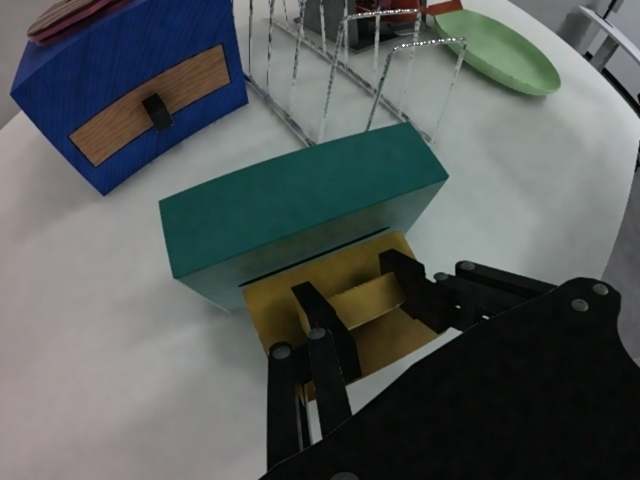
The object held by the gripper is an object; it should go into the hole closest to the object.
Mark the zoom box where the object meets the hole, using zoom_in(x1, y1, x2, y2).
zoom_in(160, 80, 480, 400)
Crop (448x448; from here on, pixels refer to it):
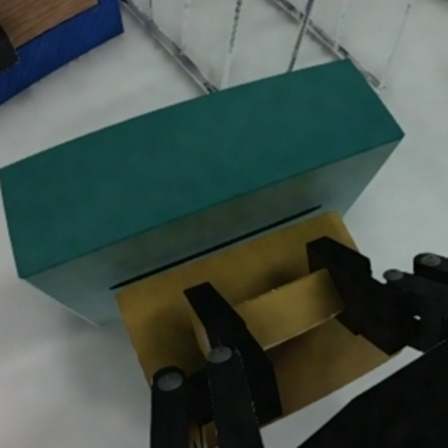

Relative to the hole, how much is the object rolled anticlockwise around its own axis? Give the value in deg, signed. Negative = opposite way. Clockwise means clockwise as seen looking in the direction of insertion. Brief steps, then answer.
Across its leading end, its midline runs from (114, 292) to (334, 210)
Matched to the hole, that would run from (116, 294) to (337, 207)
So it's rolled about 4° clockwise
So: -4

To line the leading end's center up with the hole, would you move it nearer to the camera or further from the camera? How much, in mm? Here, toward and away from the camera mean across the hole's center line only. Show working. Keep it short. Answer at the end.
Leading end at (233, 249), hole at (220, 246)
Gap along the axis ≈ 4.4 mm
Pushed straight in, it lands at (226, 235)
Its miss has a component of 7.1 px nearer to the camera
Scale that way ≈ 0.99 px/mm
Offset = 7.1 / 0.99 = 7.2 mm
So: 7.2 mm further

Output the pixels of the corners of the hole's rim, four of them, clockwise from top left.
(107, 287), (323, 203), (319, 209), (111, 291)

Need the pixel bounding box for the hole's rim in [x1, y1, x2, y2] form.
[107, 203, 323, 291]

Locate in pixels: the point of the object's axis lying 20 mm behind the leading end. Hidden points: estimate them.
(262, 313)

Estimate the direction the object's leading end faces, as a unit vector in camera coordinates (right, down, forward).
[-0.40, -0.85, 0.34]

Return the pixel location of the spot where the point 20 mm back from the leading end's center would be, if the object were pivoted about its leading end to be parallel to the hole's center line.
(262, 313)
